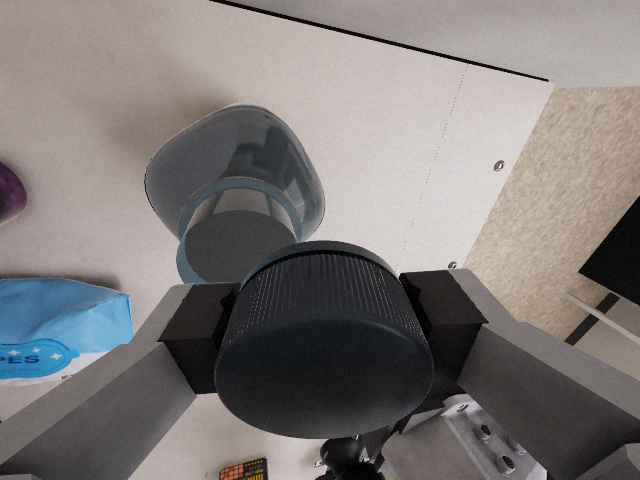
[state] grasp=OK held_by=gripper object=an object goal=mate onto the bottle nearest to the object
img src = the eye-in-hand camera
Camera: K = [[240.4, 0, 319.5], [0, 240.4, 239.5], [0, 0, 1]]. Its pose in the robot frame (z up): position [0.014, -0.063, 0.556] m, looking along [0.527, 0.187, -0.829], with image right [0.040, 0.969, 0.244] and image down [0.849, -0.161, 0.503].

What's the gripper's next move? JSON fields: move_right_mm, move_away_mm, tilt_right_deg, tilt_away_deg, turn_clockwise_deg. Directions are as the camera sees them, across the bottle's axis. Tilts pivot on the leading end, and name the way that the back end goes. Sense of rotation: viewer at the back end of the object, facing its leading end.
{"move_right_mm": -17.7, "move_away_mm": -4.7, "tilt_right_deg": 12, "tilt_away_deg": 1, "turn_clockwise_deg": 0}
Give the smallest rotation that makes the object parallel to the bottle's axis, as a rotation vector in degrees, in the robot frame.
[-12, 1, 0]
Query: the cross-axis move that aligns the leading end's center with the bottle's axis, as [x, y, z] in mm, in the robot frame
[-4.8, -17.7, 0.0]
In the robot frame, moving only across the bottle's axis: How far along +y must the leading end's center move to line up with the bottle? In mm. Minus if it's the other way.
-18
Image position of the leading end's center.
(321, 310)
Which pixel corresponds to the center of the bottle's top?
(243, 264)
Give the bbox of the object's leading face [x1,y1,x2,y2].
[238, 240, 402, 359]
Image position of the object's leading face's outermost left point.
(240, 313)
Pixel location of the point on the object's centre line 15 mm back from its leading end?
(324, 371)
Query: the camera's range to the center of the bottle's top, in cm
7.0 cm
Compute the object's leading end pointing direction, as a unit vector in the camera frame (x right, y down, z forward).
[-0.03, -0.51, 0.86]
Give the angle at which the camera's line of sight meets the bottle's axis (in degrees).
36°
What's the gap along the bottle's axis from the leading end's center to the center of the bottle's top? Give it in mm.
17 mm
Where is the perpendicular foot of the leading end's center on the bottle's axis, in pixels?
(241, 312)
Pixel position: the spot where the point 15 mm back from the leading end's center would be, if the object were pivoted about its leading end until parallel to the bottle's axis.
(341, 369)
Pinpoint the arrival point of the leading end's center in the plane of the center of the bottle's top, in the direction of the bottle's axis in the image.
(307, 266)
